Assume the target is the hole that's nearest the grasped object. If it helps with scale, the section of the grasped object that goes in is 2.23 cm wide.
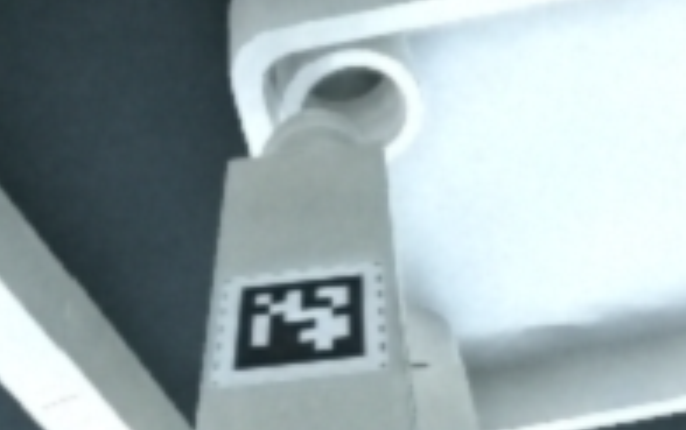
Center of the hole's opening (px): (354, 114)
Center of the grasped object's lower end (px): (316, 147)
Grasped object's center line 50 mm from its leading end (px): (317, 288)
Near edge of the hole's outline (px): (347, 67)
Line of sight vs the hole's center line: 32°
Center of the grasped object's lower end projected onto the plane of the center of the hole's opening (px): (312, 116)
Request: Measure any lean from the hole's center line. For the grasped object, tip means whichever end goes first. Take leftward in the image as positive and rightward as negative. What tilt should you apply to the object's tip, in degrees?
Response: 3°
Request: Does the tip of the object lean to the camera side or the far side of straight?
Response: It leans to the far side, by 3°.
